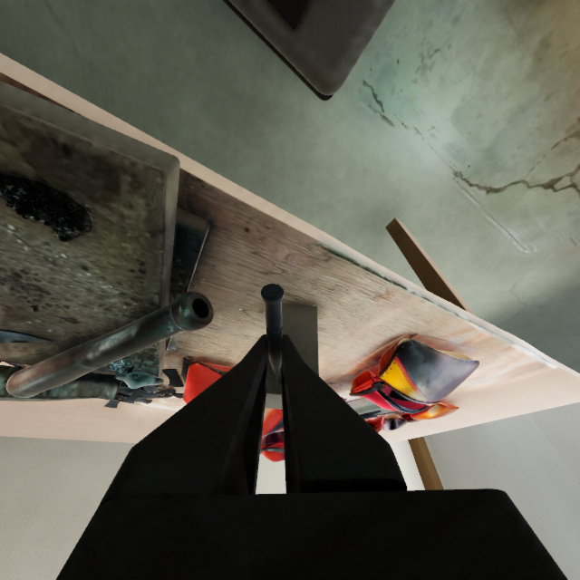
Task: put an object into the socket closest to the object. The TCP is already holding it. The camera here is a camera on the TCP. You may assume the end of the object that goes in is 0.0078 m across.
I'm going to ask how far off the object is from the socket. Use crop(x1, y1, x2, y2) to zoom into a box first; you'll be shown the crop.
crop(230, 320, 330, 420)
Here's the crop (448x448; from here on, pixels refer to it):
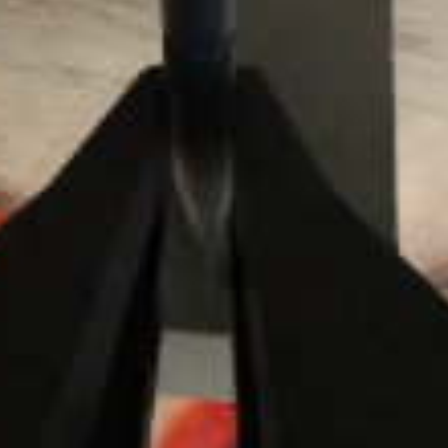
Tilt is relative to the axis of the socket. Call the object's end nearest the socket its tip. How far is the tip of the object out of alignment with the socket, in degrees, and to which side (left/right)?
2 degrees, right
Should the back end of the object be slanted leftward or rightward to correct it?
It should be slanted rightward.
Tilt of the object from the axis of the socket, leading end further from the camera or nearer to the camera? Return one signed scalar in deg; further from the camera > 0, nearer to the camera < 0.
1
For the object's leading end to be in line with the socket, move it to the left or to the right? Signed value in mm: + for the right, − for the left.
4.3
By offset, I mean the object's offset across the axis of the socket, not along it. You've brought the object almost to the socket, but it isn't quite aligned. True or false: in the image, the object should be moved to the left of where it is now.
False
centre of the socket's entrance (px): (236, 260)
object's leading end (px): (208, 236)
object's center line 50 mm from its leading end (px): (199, 46)
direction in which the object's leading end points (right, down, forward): [-0.02, 0.69, 0.72]
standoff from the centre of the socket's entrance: 9.6 mm
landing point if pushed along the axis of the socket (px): (208, 262)
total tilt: 2 deg
